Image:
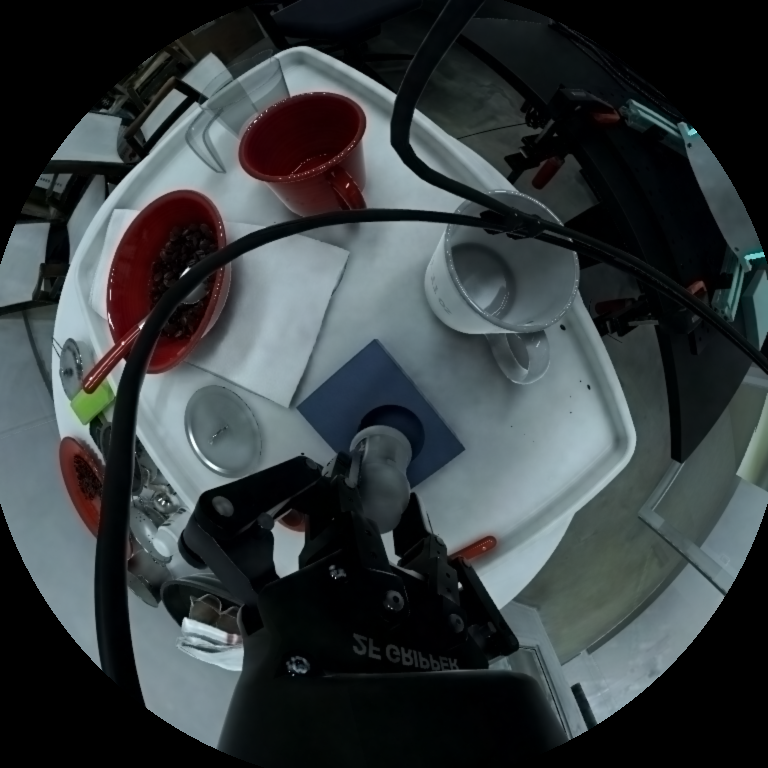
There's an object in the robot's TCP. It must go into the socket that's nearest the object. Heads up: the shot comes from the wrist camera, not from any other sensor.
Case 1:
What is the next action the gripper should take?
Swing the object's back end 6° nearer to the camera, pivoting on its leading end. Shift the object 6 mm to the right and 11 mm nearer to the camera. Then guide it straight in.

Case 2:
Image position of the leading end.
(380, 452)

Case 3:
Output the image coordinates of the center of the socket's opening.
(390, 437)

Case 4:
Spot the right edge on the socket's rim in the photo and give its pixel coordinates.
(424, 440)

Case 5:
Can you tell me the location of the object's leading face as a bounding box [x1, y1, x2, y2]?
[350, 424, 411, 477]

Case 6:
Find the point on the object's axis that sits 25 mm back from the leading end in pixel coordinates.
(378, 471)

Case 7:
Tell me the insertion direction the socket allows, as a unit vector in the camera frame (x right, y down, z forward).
[0.03, -0.16, 0.99]

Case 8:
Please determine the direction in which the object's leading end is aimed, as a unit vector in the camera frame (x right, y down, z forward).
[0.04, -0.27, 0.96]

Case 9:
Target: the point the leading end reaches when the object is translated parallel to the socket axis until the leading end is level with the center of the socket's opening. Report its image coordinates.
(380, 450)

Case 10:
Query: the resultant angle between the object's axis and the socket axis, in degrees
6
